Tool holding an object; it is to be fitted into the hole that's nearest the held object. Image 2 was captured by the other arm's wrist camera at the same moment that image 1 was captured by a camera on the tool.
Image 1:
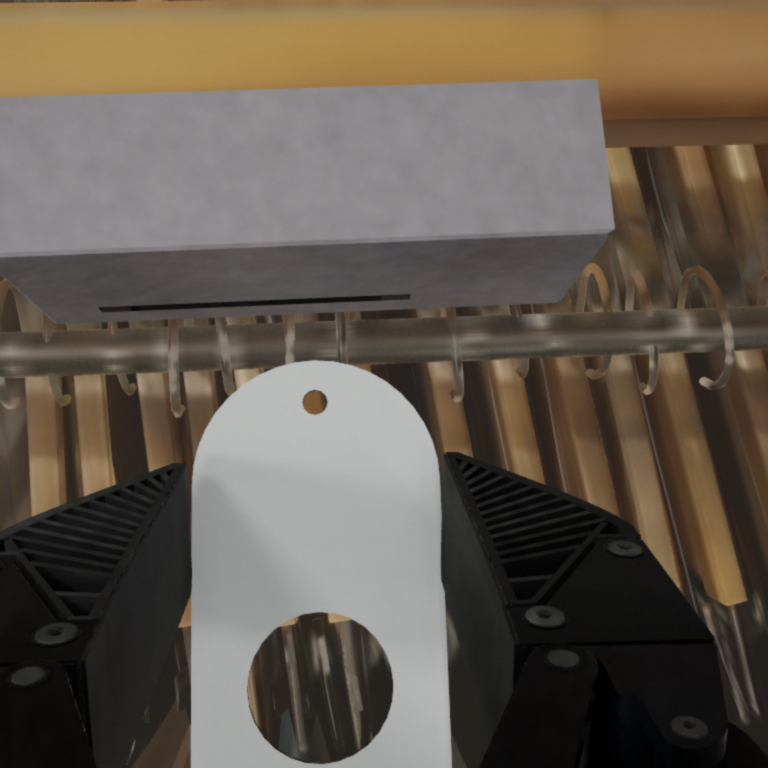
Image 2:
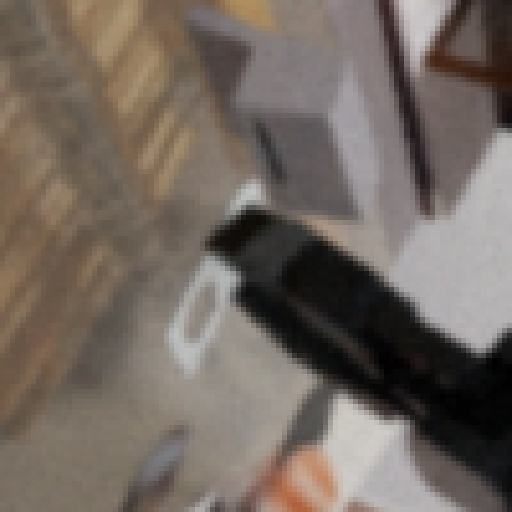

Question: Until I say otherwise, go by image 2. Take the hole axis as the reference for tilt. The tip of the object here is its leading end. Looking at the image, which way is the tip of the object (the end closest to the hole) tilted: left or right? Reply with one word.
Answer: right

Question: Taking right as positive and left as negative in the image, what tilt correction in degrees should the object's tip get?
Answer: -2.8°

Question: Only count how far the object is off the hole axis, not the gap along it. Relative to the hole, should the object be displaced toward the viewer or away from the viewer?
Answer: Toward the viewer
